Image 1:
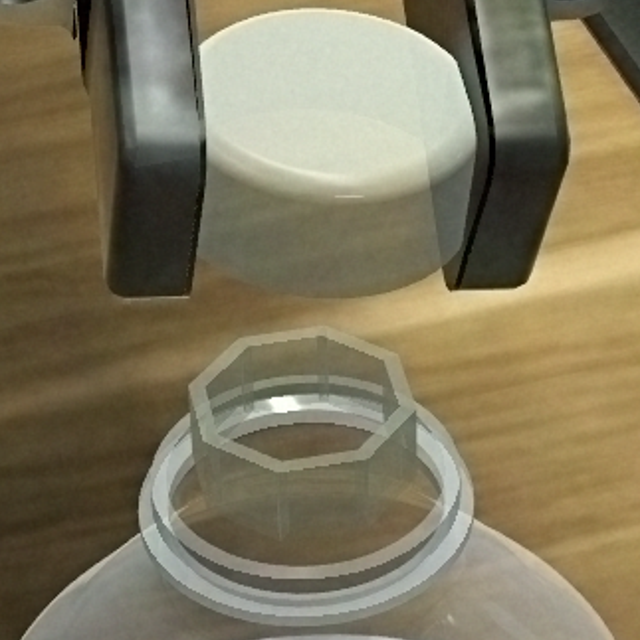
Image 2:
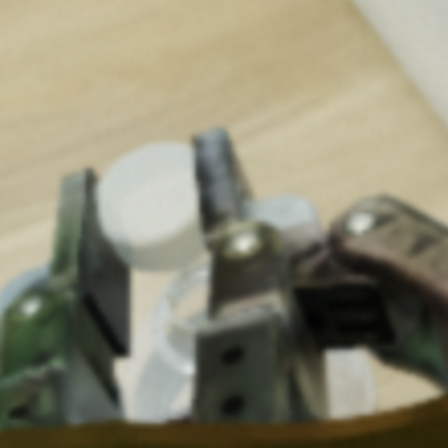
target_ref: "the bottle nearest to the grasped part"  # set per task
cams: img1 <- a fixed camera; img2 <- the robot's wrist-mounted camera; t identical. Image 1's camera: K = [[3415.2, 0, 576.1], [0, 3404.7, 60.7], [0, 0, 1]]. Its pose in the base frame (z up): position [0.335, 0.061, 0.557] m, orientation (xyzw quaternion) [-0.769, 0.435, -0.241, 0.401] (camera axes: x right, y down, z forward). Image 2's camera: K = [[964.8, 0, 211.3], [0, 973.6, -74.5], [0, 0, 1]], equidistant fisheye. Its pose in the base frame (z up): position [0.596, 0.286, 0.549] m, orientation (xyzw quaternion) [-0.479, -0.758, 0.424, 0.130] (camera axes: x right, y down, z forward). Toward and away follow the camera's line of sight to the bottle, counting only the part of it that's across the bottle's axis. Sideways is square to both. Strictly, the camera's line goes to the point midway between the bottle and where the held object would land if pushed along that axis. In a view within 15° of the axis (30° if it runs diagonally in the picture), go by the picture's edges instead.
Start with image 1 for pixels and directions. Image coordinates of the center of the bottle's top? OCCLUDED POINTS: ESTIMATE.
[302, 396]
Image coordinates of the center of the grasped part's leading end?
[319, 200]
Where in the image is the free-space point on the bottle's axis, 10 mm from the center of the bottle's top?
[299, 307]
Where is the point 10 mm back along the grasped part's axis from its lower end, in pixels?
[329, 104]
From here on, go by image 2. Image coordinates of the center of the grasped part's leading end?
[168, 220]
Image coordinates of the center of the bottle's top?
[204, 293]
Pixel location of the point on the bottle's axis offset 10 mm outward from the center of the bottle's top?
[194, 271]
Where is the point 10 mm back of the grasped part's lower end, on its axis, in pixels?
[151, 192]
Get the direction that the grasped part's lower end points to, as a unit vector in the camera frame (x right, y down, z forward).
[0.31, 0.76, 0.57]
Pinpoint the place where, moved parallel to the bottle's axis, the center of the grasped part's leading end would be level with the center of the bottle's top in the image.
[195, 280]
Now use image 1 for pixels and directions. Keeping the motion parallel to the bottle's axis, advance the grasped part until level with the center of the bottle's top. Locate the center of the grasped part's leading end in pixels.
[325, 425]
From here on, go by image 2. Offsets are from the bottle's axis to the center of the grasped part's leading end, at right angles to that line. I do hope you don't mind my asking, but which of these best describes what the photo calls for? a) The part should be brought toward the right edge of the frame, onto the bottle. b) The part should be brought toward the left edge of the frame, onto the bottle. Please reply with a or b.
a
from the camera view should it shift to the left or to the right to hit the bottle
to the right
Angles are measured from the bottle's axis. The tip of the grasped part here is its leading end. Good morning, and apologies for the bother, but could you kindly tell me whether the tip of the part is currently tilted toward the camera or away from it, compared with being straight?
Toward
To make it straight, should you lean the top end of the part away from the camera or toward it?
toward
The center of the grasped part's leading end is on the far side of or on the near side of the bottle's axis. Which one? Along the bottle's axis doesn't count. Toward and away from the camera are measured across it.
far side
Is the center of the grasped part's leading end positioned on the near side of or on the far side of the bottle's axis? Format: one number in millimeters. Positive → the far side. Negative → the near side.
4
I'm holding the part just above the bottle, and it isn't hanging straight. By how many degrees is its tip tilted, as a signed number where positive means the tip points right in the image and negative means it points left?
5°
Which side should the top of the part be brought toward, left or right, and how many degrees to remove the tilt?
Right, 5°
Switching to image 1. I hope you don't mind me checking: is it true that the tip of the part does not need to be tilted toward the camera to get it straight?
No
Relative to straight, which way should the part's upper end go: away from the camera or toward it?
Its upper end should go away from the camera.
